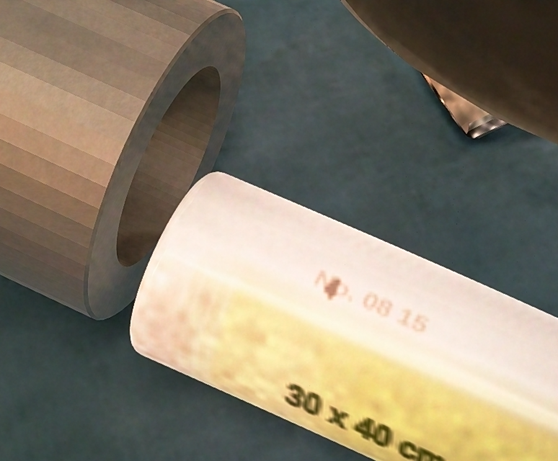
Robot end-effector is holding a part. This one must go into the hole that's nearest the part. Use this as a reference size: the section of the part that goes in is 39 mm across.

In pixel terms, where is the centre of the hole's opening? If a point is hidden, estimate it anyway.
x=169, y=167
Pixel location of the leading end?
x=172, y=259
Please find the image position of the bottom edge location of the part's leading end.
x=131, y=349
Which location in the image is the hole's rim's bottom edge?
x=123, y=266
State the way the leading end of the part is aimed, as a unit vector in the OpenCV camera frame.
[-0.89, -0.40, 0.20]
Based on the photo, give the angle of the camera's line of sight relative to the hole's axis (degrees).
75
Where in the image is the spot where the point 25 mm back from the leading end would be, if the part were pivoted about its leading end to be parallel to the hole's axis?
x=288, y=312
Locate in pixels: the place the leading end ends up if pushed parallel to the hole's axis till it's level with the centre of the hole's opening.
x=125, y=237
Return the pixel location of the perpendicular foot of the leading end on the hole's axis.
x=216, y=188
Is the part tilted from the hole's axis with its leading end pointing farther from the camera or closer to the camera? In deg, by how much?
1 degree closer
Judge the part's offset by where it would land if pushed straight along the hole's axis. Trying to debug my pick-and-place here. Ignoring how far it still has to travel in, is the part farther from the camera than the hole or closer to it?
Closer
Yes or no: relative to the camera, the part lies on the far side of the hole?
No
